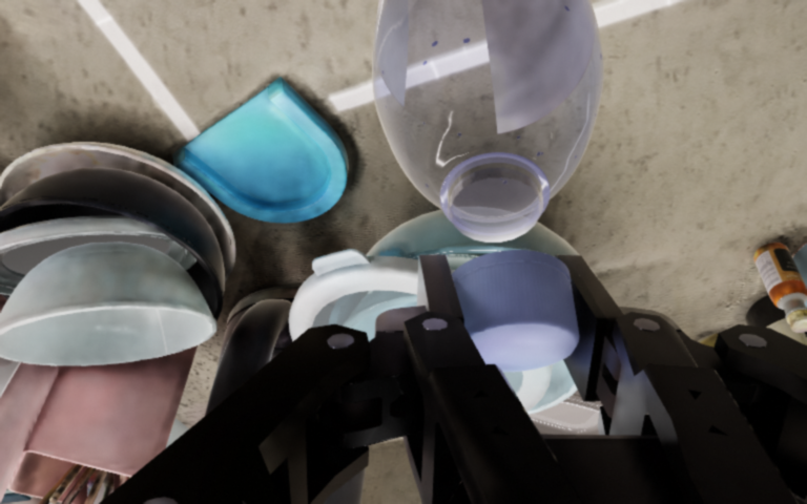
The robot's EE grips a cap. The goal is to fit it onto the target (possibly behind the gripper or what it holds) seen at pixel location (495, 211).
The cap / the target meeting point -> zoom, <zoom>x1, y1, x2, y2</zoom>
<zoom>350, 140, 600, 390</zoom>
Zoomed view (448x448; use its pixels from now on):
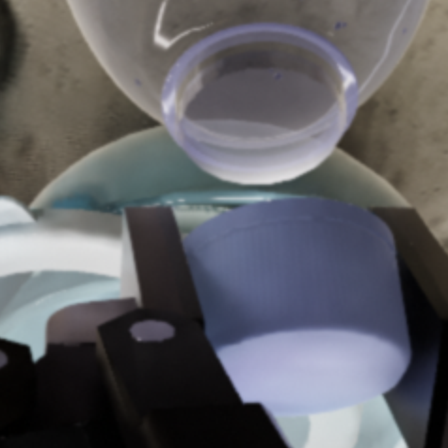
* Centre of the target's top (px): (260, 129)
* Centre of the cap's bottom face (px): (283, 254)
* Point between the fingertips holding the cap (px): (261, 265)
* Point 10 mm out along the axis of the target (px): (264, 176)
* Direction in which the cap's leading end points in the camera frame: [-0.02, -0.85, 0.53]
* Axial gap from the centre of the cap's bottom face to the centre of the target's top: 25 mm
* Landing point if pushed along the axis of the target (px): (271, 131)

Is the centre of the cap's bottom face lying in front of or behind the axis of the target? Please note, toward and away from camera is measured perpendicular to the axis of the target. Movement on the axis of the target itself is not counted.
Behind

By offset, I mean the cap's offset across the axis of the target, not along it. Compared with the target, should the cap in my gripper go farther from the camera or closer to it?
It should go closer to the camera.

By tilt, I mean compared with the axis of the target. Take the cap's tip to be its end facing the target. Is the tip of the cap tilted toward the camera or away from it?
toward

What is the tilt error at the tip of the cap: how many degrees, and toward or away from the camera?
10.8° toward the camera

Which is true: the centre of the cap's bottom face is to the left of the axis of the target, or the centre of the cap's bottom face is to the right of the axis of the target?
Right

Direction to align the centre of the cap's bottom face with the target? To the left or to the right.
Left
